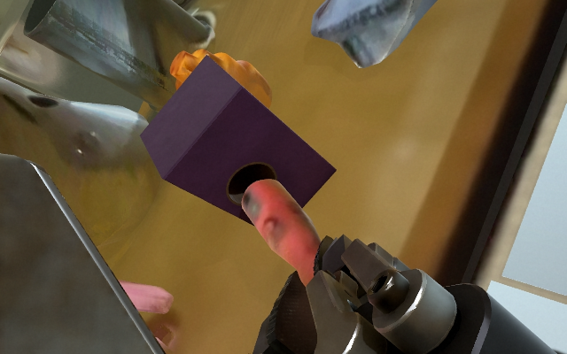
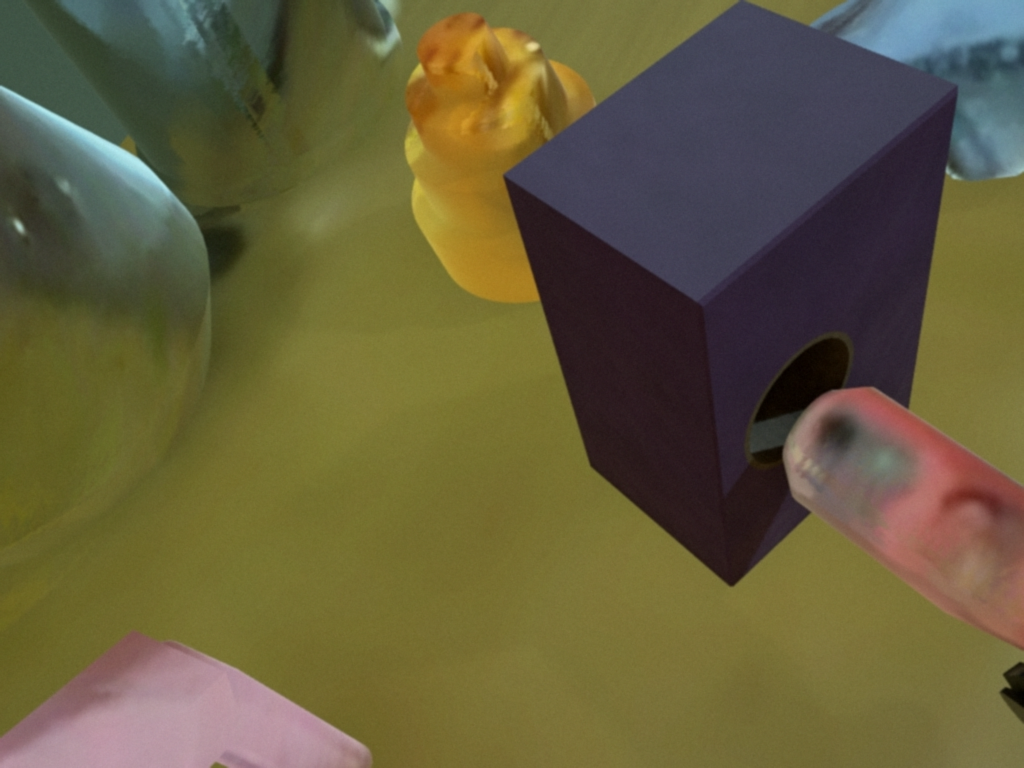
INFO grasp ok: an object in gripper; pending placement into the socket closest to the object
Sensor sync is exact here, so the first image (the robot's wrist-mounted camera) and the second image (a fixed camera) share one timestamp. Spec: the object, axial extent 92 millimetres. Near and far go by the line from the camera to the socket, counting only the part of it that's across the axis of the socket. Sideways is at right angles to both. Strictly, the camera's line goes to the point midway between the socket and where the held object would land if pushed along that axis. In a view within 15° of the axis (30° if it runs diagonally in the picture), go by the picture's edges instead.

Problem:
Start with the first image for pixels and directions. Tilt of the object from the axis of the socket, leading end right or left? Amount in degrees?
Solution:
Right, 1.1°
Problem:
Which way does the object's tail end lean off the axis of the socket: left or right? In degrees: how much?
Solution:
Left, 1.1°
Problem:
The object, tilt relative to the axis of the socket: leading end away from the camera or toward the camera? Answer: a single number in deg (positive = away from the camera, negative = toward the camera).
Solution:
-0.5
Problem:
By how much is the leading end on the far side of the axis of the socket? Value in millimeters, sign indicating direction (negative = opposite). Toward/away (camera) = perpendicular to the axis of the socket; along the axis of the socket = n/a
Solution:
3.7
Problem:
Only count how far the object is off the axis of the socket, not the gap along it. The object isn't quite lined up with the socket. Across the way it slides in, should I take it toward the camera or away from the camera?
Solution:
toward
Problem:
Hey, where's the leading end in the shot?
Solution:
[258, 192]
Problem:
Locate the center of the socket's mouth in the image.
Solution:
[252, 184]
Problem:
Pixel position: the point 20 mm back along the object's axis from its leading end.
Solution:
[277, 217]
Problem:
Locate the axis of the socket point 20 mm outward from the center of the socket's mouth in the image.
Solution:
[271, 208]
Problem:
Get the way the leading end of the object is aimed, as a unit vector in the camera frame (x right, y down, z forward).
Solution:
[-0.48, -0.55, 0.69]
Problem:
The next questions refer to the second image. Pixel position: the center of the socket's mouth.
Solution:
[800, 401]
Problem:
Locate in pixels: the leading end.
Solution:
[812, 428]
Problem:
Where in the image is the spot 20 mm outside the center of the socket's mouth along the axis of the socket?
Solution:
[905, 472]
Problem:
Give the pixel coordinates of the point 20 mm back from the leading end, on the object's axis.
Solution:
[915, 502]
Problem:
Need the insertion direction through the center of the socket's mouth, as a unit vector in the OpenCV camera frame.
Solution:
[-0.62, -0.53, 0.58]
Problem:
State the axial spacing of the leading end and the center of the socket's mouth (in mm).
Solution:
3.2 mm
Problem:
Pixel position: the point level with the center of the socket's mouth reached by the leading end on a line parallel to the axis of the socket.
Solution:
[797, 417]
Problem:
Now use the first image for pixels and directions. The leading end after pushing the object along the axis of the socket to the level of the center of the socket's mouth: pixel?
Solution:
[256, 188]
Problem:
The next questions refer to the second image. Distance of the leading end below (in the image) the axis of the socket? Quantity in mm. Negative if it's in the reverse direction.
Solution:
2.4
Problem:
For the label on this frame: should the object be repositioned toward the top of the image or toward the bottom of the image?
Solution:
Top
